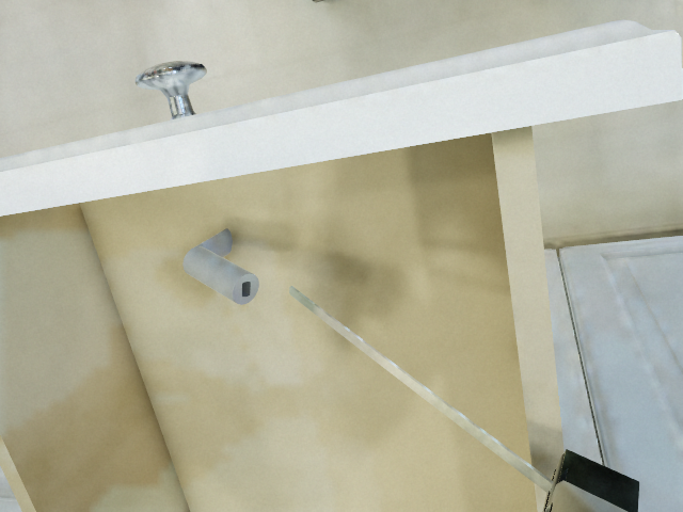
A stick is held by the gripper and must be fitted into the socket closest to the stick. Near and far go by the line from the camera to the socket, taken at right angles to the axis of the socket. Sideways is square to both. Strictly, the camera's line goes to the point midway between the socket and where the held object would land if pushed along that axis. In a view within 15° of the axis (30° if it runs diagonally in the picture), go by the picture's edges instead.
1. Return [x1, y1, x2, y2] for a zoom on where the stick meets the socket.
[240, 230, 360, 350]
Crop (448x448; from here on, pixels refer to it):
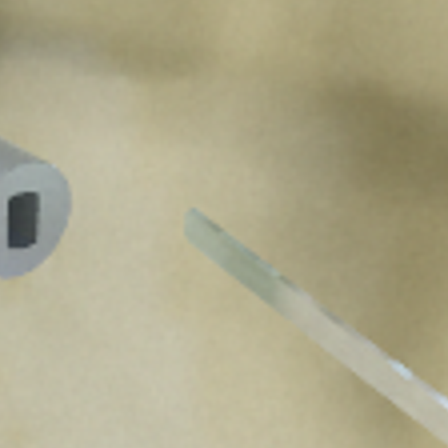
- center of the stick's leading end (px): (188, 222)
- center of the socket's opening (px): (23, 220)
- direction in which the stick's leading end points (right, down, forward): [-0.66, -0.41, 0.63]
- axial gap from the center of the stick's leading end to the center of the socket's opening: 26.3 mm
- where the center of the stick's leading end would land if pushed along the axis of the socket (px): (49, 149)

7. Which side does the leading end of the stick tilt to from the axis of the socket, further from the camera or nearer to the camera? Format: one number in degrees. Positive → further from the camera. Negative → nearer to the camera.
2

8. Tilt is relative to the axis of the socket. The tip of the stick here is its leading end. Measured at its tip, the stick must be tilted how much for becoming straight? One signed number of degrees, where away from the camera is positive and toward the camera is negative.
-2°

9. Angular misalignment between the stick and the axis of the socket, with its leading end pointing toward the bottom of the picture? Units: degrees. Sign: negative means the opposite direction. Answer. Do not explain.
-7

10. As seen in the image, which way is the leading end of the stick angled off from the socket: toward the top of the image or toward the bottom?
top

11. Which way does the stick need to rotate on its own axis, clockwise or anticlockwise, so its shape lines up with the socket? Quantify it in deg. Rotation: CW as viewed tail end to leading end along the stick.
Hard to tell from this view: probably between 19° clockwise and 16° anticlockwise. A closer look or another angle would help.
